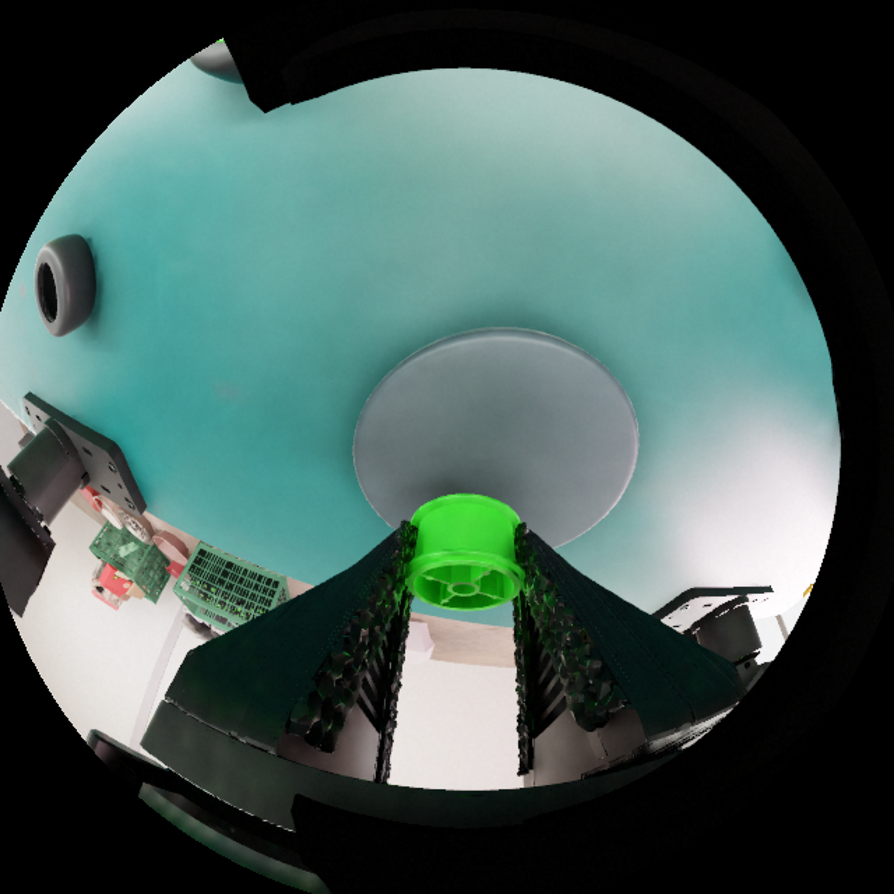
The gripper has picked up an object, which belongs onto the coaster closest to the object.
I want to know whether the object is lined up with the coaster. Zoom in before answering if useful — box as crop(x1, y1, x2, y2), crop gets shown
crop(250, 150, 710, 610)
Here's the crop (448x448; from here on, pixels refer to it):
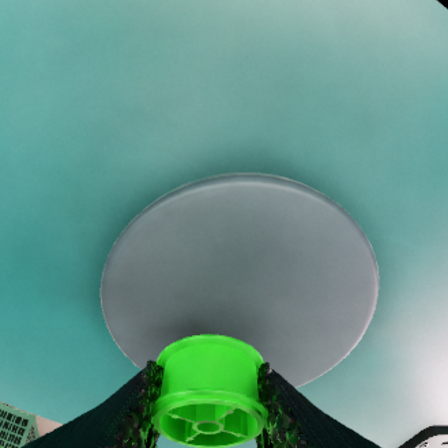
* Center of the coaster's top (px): [243, 325]
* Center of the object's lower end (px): [210, 367]
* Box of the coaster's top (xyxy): [130, 220, 352, 389]
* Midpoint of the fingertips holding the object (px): [209, 379]
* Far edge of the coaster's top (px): [241, 389]
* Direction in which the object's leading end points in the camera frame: [0.07, -0.62, 0.78]
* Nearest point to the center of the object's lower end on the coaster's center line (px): [246, 359]
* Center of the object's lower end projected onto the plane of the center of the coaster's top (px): [211, 333]
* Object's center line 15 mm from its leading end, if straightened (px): [209, 407]
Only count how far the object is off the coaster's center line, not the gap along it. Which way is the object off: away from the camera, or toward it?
away
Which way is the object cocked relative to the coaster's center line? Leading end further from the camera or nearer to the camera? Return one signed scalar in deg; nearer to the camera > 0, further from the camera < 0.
1
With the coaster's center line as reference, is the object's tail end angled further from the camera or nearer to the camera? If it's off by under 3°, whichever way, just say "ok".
ok
